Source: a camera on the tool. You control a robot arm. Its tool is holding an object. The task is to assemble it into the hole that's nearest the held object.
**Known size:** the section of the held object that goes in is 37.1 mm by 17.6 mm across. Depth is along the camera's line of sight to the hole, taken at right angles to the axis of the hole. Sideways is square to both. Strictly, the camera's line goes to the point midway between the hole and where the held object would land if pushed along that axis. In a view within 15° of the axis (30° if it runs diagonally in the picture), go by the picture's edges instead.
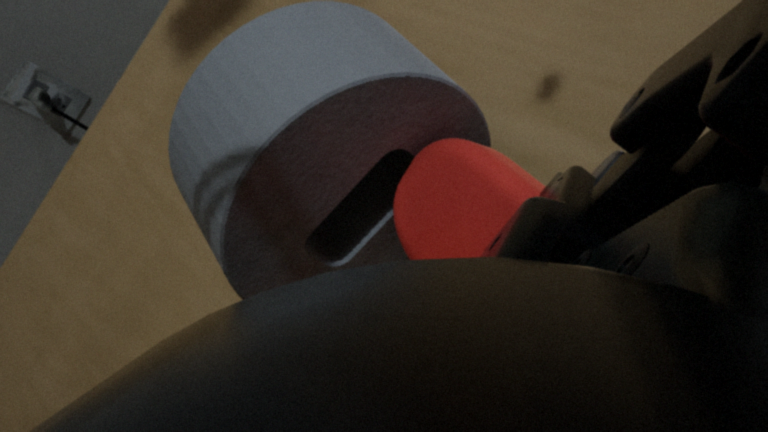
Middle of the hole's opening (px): [366, 210]
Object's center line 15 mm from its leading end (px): [454, 205]
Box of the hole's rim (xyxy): [304, 149, 426, 266]
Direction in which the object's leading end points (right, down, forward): [-0.49, -0.59, 0.64]
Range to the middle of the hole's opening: 20.1 cm
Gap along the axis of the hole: 0.0005 m
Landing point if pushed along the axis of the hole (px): [423, 171]
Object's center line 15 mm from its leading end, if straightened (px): [454, 205]

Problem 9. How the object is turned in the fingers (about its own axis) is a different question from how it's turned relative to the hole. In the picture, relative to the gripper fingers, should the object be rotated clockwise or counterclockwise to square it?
It should be rotated clockwise.

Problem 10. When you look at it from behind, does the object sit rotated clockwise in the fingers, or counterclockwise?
counterclockwise

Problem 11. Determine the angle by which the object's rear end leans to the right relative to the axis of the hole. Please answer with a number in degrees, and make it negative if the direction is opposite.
0

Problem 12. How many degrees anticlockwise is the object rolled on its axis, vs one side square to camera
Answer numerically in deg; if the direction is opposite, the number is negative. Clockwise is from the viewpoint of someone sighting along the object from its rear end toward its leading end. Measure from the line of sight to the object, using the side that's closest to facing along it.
21

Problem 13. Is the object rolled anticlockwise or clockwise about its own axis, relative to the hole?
Anticlockwise

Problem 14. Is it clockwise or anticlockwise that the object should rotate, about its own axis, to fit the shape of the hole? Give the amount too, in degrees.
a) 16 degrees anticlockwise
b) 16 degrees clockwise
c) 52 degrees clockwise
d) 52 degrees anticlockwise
b
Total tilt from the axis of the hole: 1 degree
